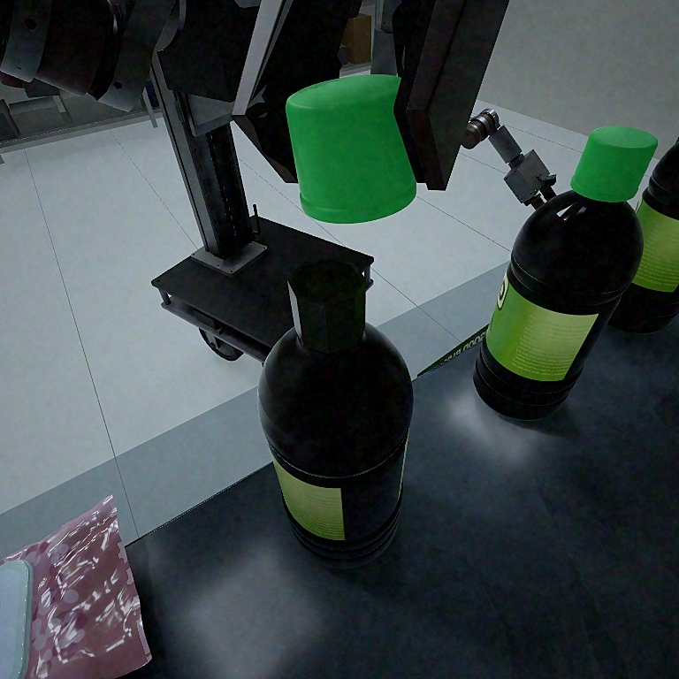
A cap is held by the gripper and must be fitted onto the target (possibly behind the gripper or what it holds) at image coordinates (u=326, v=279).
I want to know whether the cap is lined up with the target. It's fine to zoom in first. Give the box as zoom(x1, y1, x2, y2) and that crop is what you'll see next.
zoom(200, 10, 590, 400)
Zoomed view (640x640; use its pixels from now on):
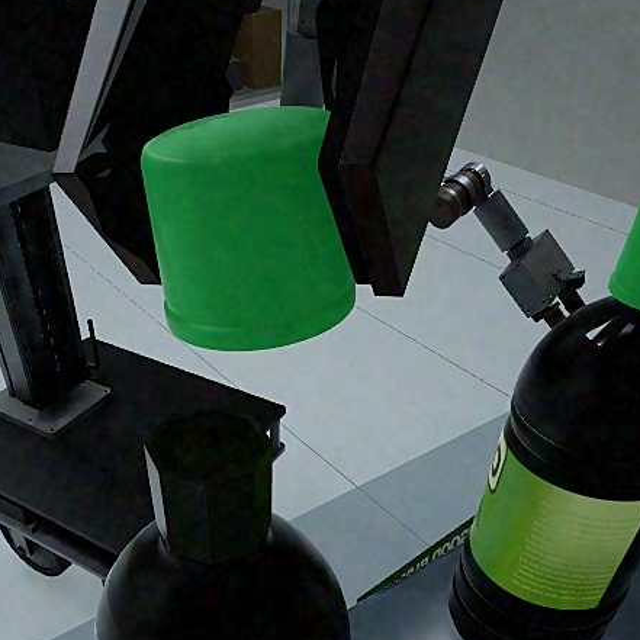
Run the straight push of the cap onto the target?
No. Tilt the cap's upper end 5.5 degrees right and 3.9 degrees to the near side, pivoting on its leading end. Move the cap 10 mm left and 3 mm to the far side. Then push it straight on.
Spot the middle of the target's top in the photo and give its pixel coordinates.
[208, 443]
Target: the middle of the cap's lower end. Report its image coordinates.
[260, 307]
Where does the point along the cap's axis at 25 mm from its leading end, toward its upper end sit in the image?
[240, 131]
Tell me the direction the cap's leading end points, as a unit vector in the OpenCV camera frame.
[0.13, 0.73, 0.67]
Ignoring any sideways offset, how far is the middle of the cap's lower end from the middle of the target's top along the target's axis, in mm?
29 mm
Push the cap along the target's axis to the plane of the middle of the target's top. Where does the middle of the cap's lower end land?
[260, 449]
